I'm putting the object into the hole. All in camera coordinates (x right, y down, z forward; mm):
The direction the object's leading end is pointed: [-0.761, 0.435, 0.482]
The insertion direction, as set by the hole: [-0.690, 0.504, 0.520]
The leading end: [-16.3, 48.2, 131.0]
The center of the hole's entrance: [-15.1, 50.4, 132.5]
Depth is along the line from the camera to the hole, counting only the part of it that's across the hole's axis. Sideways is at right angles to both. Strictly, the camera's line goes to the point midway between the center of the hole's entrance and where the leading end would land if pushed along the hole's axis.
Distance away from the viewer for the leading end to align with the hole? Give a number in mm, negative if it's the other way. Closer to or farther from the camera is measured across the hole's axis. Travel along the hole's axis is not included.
+1.8
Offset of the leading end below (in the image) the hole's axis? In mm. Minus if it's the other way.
-2.0
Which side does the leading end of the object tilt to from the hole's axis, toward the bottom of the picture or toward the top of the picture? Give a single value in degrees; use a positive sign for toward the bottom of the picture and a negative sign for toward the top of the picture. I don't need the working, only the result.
-5
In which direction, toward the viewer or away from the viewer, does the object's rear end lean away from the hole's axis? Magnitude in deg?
Away, 4°
